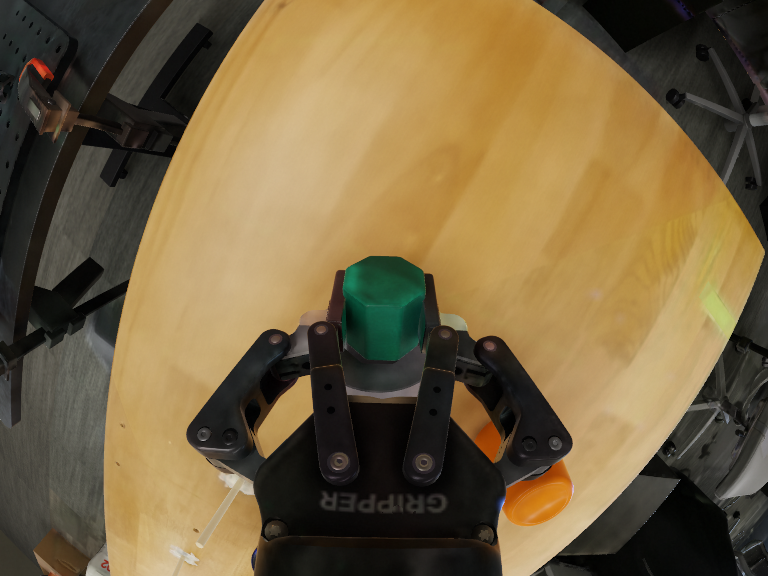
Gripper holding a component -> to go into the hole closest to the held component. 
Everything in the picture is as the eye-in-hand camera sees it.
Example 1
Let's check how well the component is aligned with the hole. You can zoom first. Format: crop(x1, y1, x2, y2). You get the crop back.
crop(300, 260, 470, 430)
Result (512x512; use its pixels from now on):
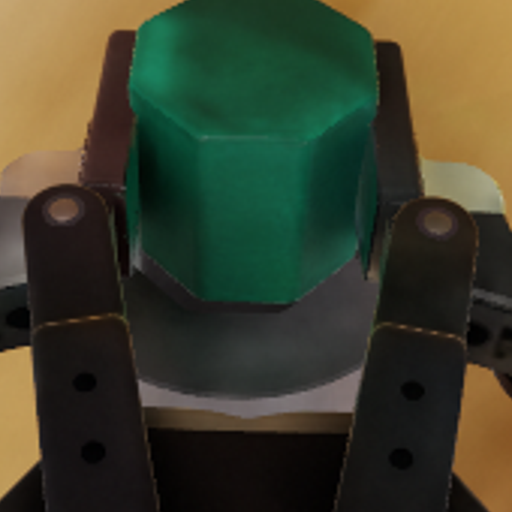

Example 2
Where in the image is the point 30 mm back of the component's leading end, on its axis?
(253, 92)

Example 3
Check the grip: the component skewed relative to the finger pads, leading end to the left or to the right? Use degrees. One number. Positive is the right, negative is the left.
1

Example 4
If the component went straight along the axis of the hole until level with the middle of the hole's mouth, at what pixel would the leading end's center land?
(248, 237)

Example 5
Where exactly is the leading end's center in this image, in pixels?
(248, 221)

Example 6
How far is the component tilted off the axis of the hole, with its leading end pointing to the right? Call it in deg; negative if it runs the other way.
0

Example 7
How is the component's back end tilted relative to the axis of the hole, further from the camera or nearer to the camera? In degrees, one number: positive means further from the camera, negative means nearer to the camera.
-1

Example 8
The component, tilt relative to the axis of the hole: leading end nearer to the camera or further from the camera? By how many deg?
further, 1°

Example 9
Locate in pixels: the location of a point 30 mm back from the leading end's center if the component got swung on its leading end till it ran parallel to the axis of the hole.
(251, 90)

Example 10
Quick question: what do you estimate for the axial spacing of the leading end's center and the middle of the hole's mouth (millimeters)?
4.1 mm

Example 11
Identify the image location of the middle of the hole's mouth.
(237, 229)

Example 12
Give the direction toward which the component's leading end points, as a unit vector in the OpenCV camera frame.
[-0.03, 0.77, 0.64]

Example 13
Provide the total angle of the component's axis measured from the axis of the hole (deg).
1°
